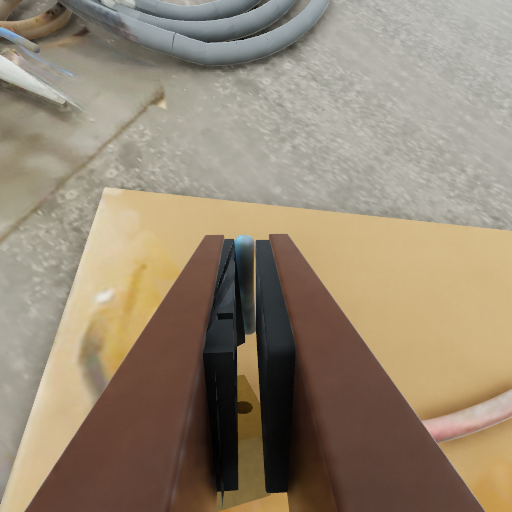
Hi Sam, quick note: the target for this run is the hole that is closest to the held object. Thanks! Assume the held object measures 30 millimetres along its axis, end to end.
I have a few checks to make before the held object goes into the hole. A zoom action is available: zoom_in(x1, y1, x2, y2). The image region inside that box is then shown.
zoom_in(130, 200, 400, 470)
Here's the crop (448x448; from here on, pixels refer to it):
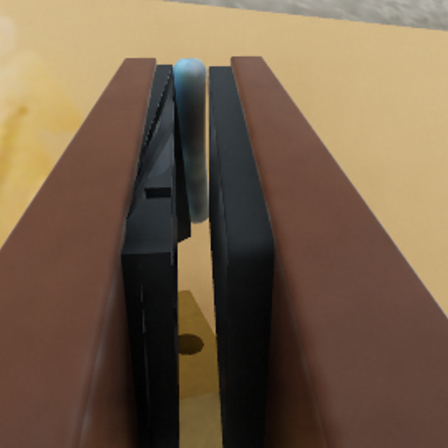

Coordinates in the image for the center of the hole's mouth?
[187, 344]

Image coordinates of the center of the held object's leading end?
[197, 217]

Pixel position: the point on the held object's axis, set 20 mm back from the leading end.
[192, 121]

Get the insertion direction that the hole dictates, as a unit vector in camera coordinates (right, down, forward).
[-0.08, 0.98, 0.17]

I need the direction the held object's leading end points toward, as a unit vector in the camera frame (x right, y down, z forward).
[0.02, 0.85, 0.53]

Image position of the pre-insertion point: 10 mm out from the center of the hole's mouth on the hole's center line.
[191, 294]

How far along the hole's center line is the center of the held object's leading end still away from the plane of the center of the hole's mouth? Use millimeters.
25.3 mm

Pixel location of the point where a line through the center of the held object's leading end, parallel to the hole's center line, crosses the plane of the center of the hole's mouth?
[186, 350]

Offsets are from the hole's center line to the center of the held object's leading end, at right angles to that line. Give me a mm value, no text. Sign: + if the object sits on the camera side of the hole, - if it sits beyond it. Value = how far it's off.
1.8

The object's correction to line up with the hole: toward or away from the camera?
Away

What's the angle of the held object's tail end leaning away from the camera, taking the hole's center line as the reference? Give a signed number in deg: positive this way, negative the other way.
-22

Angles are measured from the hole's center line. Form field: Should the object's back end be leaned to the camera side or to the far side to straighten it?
The back end should be leaned 22° to the far side.

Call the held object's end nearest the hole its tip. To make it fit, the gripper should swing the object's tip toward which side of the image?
Left

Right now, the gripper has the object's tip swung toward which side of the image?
Right

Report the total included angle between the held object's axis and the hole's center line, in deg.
23°
